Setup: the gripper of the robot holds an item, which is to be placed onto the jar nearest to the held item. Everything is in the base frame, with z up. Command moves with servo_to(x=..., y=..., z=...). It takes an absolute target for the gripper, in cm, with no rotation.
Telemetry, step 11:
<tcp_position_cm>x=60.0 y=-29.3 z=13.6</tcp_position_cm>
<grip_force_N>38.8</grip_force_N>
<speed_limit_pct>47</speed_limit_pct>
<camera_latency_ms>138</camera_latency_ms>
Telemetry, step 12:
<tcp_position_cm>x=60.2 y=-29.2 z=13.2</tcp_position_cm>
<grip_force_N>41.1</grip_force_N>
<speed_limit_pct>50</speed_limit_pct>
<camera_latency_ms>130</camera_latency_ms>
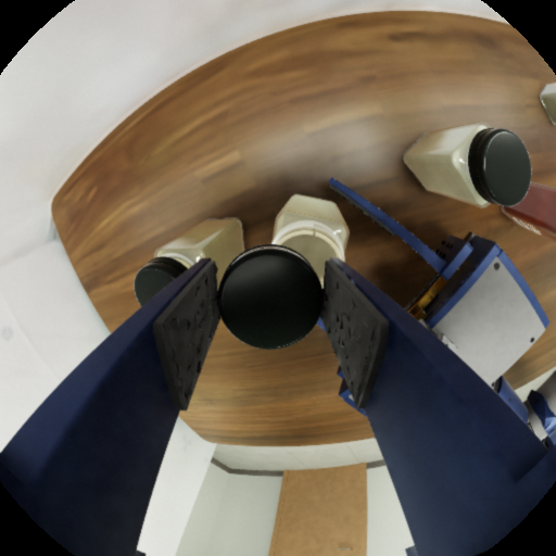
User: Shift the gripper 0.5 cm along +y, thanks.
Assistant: servo_to(x=60.2, y=-28.7, z=13.2)
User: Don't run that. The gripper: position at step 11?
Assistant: x=60.0 y=-29.3 z=13.6
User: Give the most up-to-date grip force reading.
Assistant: 41.1 N
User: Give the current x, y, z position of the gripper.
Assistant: x=60.2 y=-29.2 z=13.2
